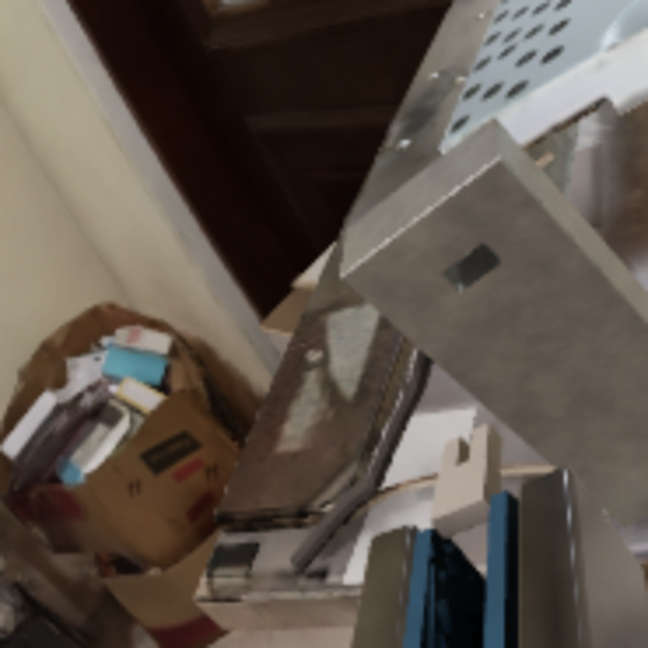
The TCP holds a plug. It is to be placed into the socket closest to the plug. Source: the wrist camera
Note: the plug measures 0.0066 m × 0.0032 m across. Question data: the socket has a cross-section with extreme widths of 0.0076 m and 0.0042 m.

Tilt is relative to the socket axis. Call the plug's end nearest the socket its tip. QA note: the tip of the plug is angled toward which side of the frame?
Right
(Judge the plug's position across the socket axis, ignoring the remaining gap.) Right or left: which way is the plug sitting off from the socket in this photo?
left
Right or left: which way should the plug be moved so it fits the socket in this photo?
right
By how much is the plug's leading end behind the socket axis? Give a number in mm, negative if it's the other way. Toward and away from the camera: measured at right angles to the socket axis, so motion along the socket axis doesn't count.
5.3
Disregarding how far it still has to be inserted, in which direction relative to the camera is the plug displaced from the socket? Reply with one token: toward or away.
away
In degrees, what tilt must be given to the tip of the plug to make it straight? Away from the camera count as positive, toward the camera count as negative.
-7°
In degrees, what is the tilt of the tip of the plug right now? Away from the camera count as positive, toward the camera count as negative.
+7°
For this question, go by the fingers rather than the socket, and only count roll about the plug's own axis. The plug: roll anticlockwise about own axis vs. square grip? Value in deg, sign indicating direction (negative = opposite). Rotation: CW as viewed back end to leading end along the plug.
3
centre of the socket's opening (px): [471, 267]
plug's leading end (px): [473, 441]
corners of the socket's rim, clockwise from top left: [440, 273], [483, 242], [503, 262], [460, 292]
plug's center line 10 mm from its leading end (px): [466, 499]
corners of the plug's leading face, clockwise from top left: [443, 442], [489, 421], [504, 441], [458, 461]
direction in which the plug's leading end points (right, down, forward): [0.05, -0.44, 0.90]
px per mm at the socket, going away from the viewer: 6.2
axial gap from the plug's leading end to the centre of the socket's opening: 28.0 mm
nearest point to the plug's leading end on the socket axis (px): [481, 406]
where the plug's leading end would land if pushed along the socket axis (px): [465, 300]
